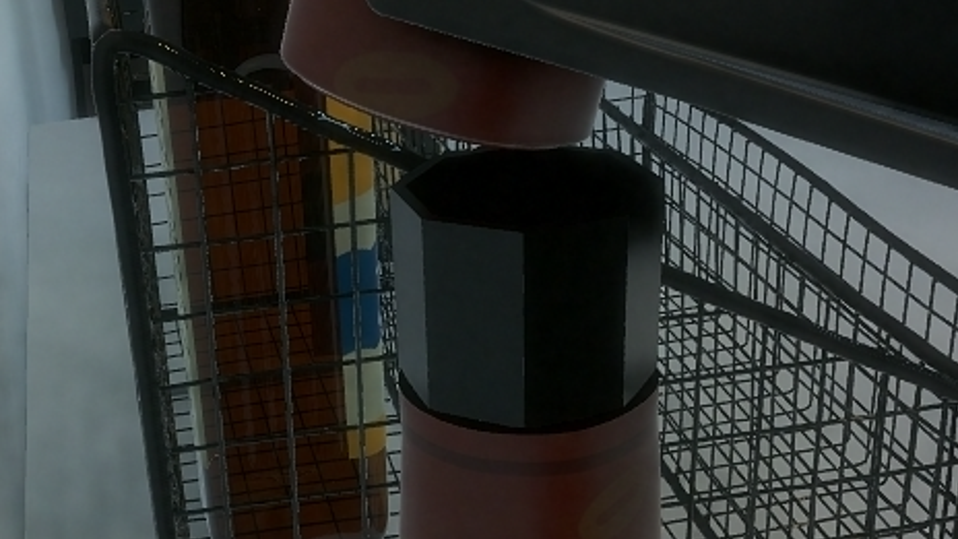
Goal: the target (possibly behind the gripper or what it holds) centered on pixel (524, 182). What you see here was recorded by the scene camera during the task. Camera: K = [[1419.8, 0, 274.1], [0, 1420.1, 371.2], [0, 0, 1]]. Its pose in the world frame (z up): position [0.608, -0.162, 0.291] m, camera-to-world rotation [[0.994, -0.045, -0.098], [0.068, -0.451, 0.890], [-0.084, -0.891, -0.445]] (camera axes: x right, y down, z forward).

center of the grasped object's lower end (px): (430, 103)
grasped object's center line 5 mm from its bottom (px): (444, 54)
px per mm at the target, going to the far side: 3.4
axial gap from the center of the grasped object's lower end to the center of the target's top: 8 mm
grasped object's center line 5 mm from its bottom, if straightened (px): (428, 53)

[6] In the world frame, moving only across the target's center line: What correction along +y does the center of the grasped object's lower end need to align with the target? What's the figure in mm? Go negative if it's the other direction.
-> -3

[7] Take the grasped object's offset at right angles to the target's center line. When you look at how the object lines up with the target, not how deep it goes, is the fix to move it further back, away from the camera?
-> No

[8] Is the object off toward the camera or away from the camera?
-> away from the camera

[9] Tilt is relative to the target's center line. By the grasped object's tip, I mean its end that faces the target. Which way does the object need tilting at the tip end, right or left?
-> Right

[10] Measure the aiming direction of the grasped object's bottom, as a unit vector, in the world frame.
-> [-0.31, -0.04, -0.95]

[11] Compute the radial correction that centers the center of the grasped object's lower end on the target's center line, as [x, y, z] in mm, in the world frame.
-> [9.1, -2.6, 0.0]

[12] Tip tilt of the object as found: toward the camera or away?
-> As found, the tip is tilted 3.6° toward the camera.

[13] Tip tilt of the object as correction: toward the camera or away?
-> As correction, the tip should be tilted 3.6° away from the camera.
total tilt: 18.3°
